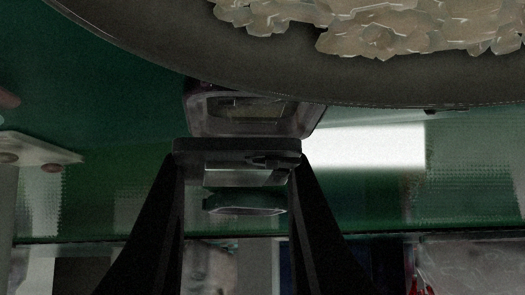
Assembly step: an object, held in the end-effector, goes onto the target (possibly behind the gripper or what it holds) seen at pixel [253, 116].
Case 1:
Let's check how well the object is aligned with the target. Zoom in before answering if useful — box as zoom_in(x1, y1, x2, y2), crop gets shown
zoom_in(120, 0, 380, 260)
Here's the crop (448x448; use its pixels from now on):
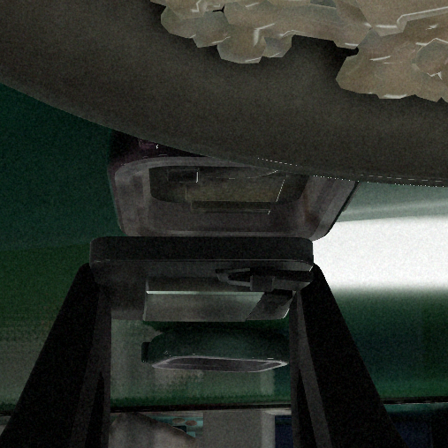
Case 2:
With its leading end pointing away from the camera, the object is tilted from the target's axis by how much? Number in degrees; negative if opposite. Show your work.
If it were straight, the object would be seen about 77° from end-on
It's seen about 76° from end-on
Its rear end leans 77 - 76 = 1° nearer to the camera, so its leading end points further from the camera
So: 1
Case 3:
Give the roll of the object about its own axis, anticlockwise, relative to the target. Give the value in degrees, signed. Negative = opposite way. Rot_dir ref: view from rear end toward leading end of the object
1
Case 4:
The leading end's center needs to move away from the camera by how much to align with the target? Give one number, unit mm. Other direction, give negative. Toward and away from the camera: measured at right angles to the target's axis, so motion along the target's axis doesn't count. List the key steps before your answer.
Leading end at (199, 272), target at (230, 201)
Gap along the axis ≈ 11.6 mm
Pushed straight on, it lands at (200, 197)
Its miss has a component of 3.3 px nearer to the camera
Scale that way ≈ 2.01 px/mm
Offset = 3.3 / 2.01 = 1.6 mm
So: 1.6
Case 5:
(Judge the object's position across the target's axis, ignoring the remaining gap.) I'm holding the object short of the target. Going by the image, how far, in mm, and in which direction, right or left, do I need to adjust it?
4.5 mm, right
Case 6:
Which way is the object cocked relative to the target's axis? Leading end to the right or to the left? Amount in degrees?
left, 1°
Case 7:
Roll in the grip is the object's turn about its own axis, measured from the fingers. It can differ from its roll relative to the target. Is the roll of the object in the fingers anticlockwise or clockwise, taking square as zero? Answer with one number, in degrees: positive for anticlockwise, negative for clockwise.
-1
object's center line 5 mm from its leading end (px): (199, 306)
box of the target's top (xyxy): [130, 155, 338, 235]
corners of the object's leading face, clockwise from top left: (87, 235), (316, 236), (283, 301), (109, 301)
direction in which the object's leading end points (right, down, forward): [-0.02, -0.96, 0.27]
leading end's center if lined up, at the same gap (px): (230, 275)
